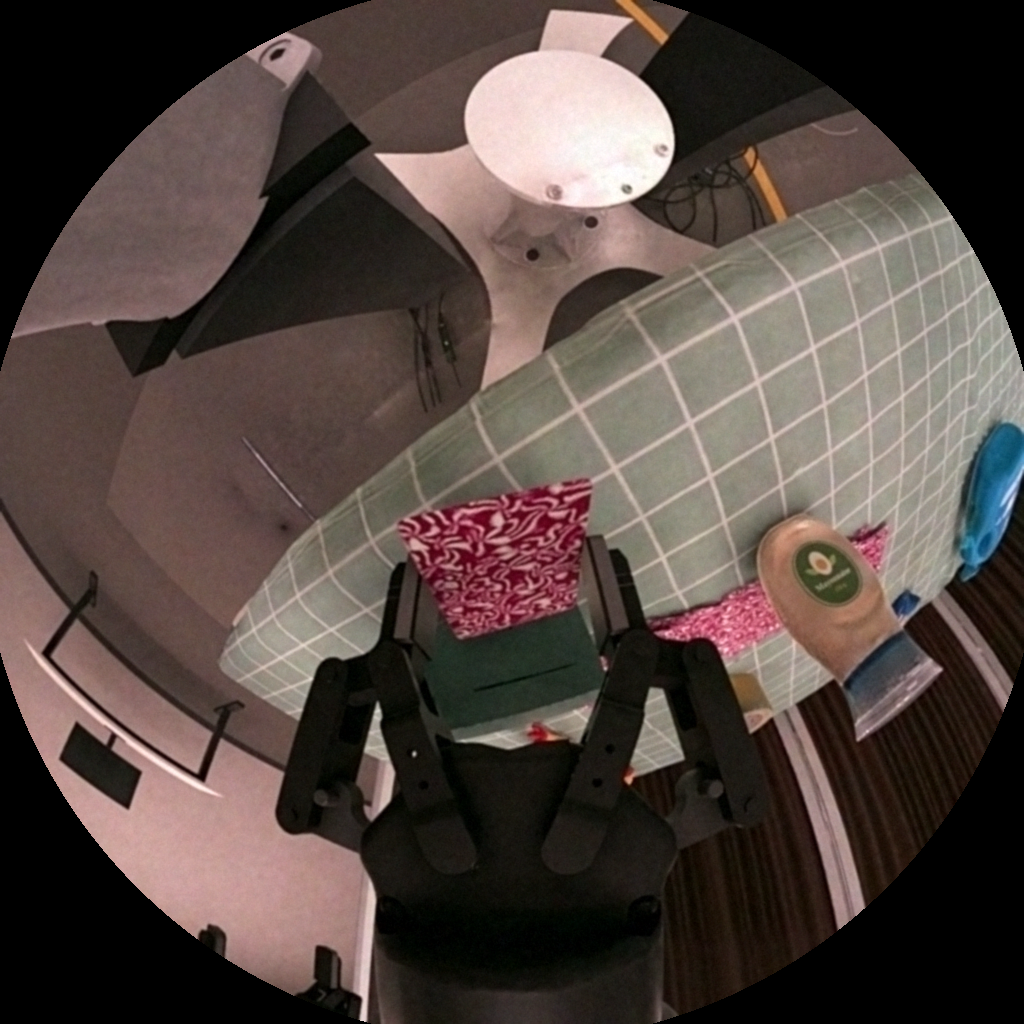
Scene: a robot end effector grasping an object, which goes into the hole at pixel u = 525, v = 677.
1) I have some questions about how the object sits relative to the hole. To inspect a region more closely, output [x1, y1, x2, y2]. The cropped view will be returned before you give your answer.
[330, 470, 690, 830]
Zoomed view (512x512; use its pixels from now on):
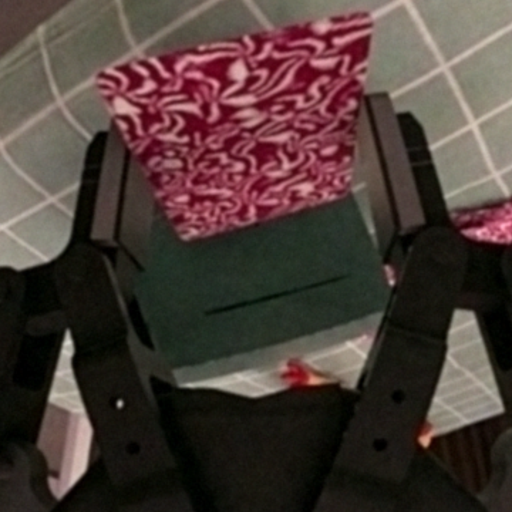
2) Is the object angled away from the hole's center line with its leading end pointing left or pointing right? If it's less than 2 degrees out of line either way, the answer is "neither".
neither
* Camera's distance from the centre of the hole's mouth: 19.9 cm
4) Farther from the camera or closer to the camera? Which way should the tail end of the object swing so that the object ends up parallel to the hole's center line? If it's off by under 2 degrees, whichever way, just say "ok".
ok
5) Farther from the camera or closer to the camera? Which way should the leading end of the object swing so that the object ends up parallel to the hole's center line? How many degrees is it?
Closer, 1 degree
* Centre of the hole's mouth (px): (278, 295)
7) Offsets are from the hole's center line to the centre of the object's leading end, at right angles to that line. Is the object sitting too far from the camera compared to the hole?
Yes
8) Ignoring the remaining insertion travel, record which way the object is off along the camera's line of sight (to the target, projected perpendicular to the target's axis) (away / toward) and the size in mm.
Away, 16 mm
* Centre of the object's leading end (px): (266, 219)
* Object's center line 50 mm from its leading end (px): (251, 140)
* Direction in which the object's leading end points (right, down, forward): [0.08, 0.64, 0.76]
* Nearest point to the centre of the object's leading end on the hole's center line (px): (274, 265)
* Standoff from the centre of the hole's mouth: 35 mm
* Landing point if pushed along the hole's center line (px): (271, 255)
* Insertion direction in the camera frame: [0.07, 0.67, 0.74]
